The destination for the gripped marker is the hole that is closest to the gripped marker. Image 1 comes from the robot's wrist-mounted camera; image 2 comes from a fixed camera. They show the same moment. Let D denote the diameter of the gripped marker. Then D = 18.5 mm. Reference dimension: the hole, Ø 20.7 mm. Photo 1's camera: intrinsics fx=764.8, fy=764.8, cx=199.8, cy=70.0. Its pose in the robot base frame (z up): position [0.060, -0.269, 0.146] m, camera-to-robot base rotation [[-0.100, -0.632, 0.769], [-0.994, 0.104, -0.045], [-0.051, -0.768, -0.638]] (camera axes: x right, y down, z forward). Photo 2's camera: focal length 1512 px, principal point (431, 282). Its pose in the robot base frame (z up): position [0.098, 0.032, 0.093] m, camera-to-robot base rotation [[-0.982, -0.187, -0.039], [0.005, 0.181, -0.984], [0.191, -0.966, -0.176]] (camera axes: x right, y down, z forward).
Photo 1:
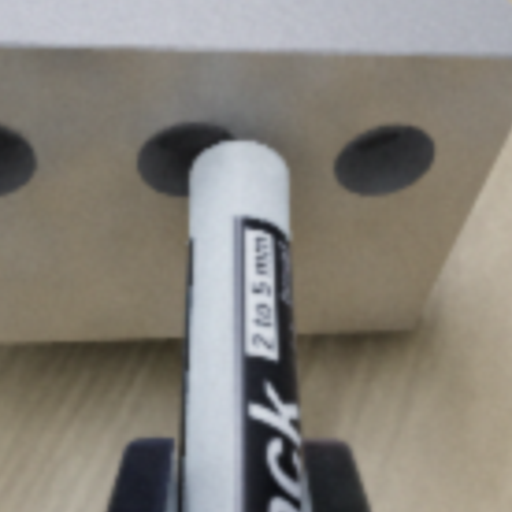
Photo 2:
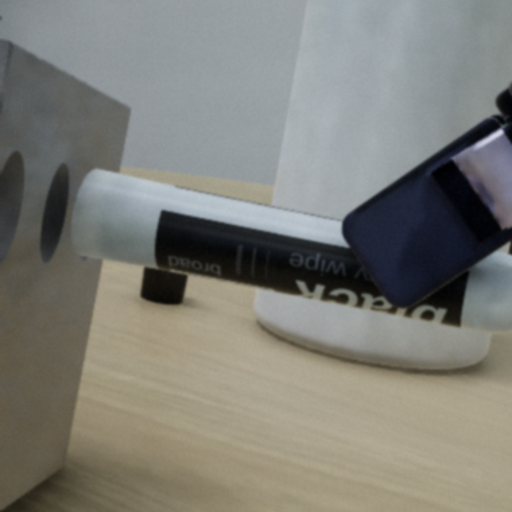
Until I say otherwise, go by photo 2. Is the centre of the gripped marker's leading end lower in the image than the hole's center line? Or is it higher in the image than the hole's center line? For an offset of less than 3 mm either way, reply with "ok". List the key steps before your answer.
Leading end at (87, 211), hole at (55, 213)
Gap along the axis ≈ 4.6 mm
Pushed straight in, it lands at (65, 207)
Its miss has a component of 7.2 px up in the image
Scale that way ≈ 4.86 px/mm
Offset = 7.2 / 4.86 = 1.5 mm
Answer: ok
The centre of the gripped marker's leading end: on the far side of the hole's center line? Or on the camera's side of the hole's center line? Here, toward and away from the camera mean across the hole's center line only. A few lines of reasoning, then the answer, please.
Photo 2: leading end at (87, 211), hole at (55, 213)
Photo 1: leading end at (239, 174), hole at (190, 161)
Let g be the gap along the axis, d the offset away from photo 2's camera, and s the offset downward in photo 2
s ≈ -1.5 mm
In photo 2 it looks 6.3 mm out along the axis: 0.98 g + 0.21 d = 6.3
In photo 1 it looks 9.0 mm across the axis (right is positive): 0.98 d - 0.2 s = 9.0
Solving: g = 4.5 mm, d = 8.9 mm
Answer: far side
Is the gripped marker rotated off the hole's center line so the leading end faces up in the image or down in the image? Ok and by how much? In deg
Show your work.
Leading end at (87, 211)
50 mm back along its center line: (319, 257)
If it were straight, that would be at (322, 256)
The difference has a component of 1.7 px down in the image
At about 4.81 px/mm, that's 1.7 / 4.81 = 0.4 mm
Its rear end leans asin(0.4 / 50) = 0° that way
Answer: 0°
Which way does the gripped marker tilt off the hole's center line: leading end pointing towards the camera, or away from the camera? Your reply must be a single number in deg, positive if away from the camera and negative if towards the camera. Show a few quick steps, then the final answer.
If it were straight, the gripped marker would be seen about 79° from end-on
It's seen about 71° from end-on
Its rear end leans 79 - 71 = 8° towards the camera, so its leading end points away from the camera
Answer: 8
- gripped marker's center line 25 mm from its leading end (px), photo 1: (239, 284)
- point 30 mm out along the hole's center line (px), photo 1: (206, 292)
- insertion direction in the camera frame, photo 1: [-0.10, -0.63, 0.77]
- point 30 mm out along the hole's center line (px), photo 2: (201, 241)
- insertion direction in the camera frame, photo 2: [-0.98, -0.19, -0.04]
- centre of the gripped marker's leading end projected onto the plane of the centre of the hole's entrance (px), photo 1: (235, 156)
